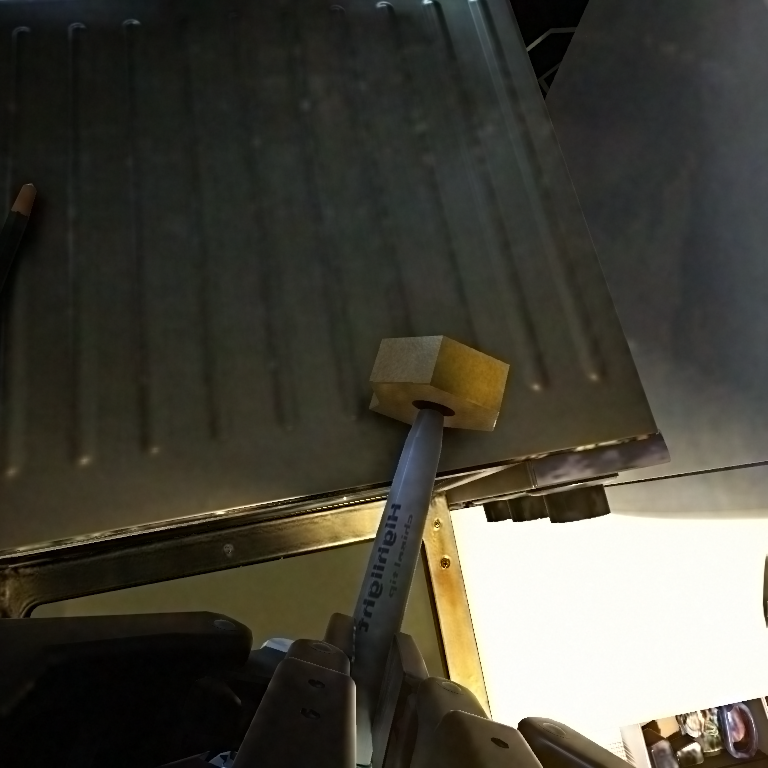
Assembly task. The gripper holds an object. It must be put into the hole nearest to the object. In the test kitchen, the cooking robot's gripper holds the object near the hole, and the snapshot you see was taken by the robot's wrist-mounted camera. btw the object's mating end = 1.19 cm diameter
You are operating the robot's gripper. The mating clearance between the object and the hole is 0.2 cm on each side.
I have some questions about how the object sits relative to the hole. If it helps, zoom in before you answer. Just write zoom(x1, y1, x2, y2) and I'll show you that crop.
zoom(340, 350, 500, 510)
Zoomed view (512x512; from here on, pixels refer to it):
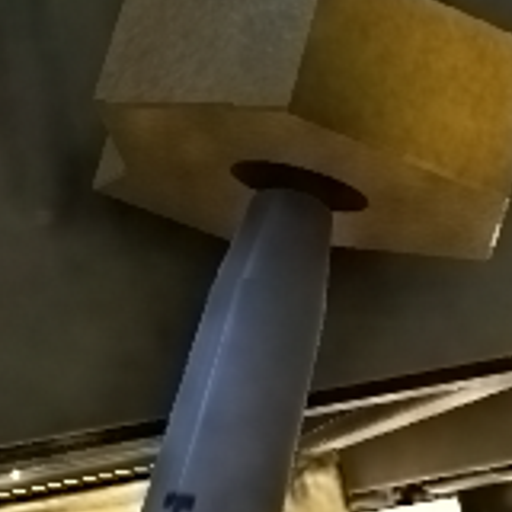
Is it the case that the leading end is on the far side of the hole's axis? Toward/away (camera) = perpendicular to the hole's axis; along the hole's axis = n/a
No
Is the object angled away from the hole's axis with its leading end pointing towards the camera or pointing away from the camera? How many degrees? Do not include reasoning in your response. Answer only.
Away, 12 deg
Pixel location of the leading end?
[292, 208]
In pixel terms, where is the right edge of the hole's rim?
[368, 205]
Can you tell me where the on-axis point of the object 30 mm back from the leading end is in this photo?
[224, 465]
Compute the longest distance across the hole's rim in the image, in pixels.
143 px
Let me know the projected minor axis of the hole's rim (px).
38 px
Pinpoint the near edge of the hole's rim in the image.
[303, 167]
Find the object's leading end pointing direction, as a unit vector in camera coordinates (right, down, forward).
[0.28, -0.83, 0.48]
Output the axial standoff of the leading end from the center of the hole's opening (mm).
3.2 mm
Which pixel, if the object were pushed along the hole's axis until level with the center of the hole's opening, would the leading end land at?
[299, 181]
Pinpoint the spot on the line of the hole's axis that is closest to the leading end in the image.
[291, 213]
